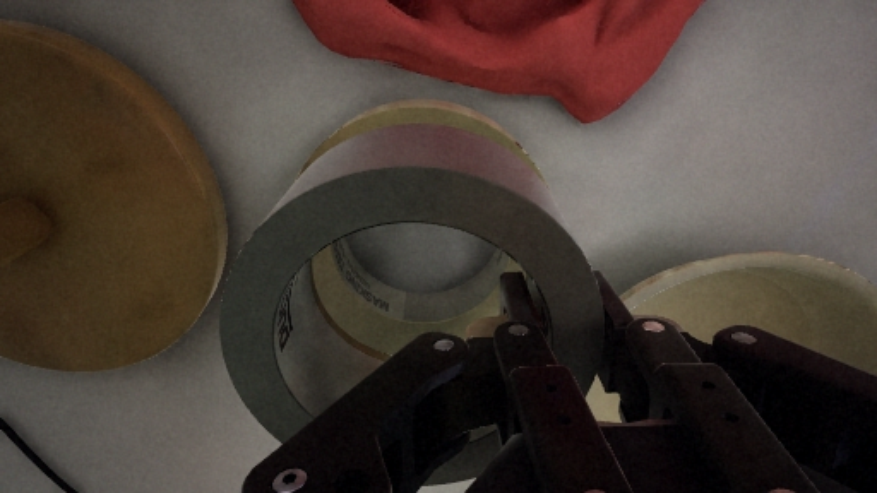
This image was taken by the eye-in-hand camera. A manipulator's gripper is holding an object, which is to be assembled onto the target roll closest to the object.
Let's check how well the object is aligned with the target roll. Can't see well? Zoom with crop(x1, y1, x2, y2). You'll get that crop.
crop(210, 0, 700, 490)
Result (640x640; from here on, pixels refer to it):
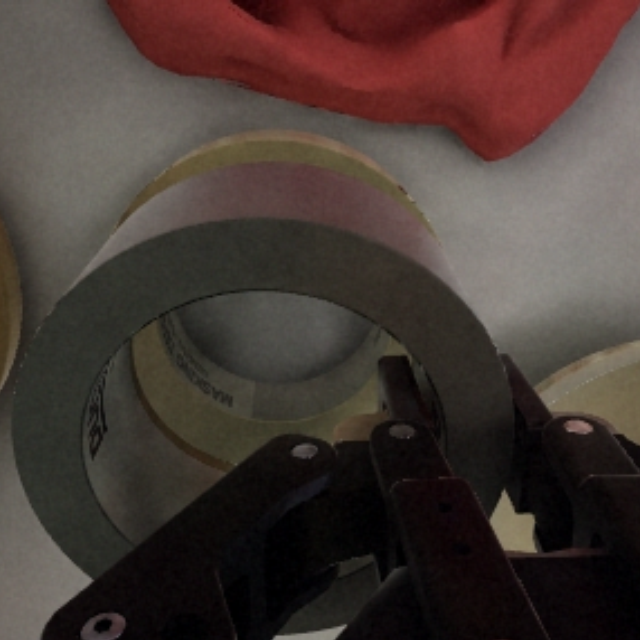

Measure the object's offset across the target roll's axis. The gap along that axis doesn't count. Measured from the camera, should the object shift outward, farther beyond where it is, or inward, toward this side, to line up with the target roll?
Outward

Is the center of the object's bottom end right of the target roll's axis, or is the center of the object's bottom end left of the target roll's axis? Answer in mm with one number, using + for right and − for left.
+0.4
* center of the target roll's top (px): (274, 322)
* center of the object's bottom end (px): (273, 353)
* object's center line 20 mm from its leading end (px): (270, 391)
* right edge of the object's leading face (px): (463, 370)
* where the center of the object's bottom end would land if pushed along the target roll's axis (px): (277, 303)
